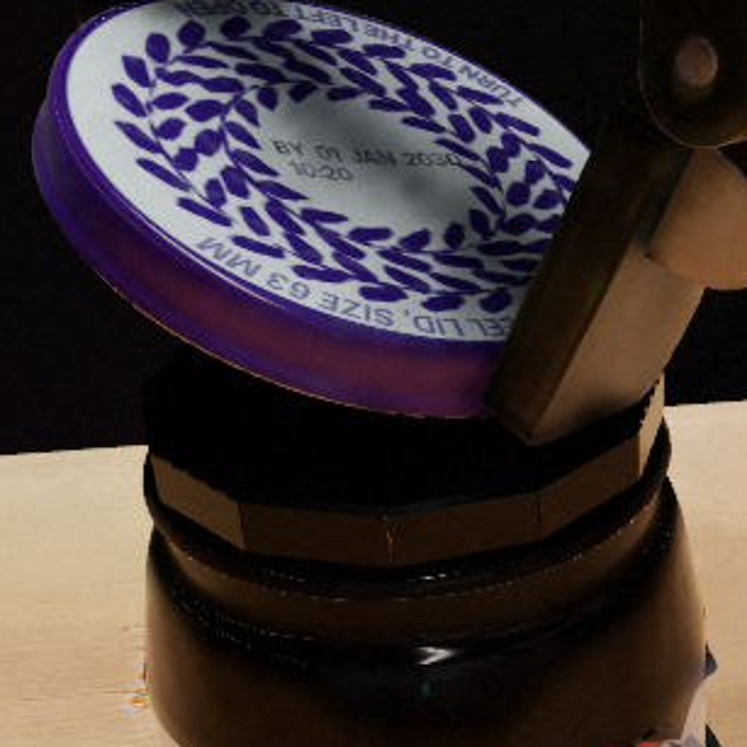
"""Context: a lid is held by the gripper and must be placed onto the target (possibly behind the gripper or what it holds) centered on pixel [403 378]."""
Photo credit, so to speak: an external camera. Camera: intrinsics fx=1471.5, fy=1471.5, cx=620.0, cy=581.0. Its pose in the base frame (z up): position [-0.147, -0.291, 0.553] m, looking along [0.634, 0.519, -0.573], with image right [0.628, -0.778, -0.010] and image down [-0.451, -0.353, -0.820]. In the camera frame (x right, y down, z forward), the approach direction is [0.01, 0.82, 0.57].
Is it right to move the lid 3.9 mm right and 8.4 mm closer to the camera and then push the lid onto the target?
No. Tilt the lid's back end 21 deg left and 13 deg farther from the camera, pivoting on its bottom. Then make that move, and guide it straight on.

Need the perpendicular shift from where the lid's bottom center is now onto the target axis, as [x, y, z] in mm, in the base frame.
[-2.5, -8.9, 0.0]

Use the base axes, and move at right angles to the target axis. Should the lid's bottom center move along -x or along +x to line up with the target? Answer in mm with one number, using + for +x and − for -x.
-2.5

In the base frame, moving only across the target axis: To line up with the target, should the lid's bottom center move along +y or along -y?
-y

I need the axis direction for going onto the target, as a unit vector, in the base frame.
[0.00, 0.00, -1.00]
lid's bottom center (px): (350, 215)
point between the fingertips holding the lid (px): (343, 251)
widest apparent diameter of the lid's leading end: 621 px
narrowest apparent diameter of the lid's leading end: 325 px
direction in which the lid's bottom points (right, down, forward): [-0.38, 0.66, 0.64]
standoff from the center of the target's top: 16.5 mm
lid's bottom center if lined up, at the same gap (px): (389, 241)
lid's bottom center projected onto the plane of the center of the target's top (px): (366, 349)
